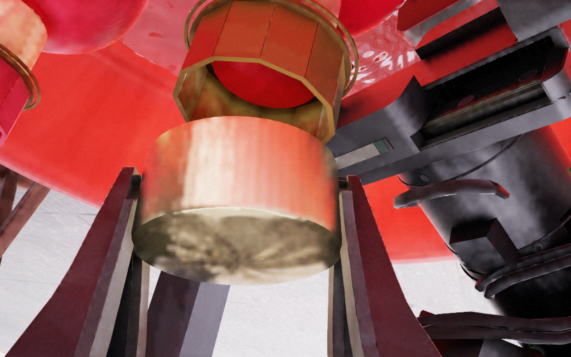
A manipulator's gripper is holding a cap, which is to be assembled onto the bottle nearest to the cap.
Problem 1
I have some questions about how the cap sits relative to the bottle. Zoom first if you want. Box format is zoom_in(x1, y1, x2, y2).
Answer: zoom_in(20, 7, 370, 357)
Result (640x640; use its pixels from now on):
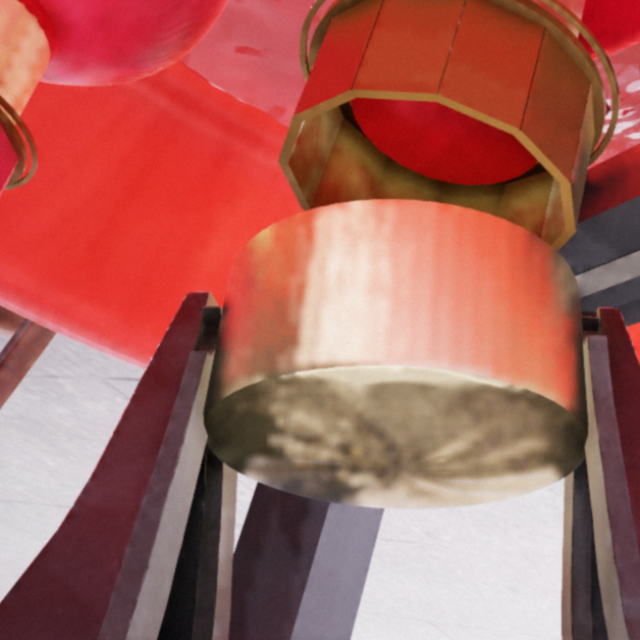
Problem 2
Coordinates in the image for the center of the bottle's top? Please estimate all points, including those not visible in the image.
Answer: (426, 197)
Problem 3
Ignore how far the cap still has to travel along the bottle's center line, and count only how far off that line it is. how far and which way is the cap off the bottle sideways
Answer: 1.2 mm right
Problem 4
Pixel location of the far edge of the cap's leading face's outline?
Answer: (385, 372)
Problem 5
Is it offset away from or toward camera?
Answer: Away
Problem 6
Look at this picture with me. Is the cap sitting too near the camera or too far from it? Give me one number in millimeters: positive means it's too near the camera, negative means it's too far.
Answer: -6.3 mm
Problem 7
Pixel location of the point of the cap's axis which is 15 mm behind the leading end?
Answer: (401, 399)
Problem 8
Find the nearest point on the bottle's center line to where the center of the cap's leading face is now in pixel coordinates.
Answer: (404, 274)
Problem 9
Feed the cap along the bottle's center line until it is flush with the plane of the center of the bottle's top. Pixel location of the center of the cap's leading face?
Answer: (427, 224)
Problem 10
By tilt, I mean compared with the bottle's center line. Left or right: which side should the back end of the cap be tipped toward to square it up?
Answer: Left
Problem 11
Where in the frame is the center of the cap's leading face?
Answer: (406, 299)
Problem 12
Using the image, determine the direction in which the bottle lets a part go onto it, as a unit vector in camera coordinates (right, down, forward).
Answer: [0.20, -0.85, 0.49]
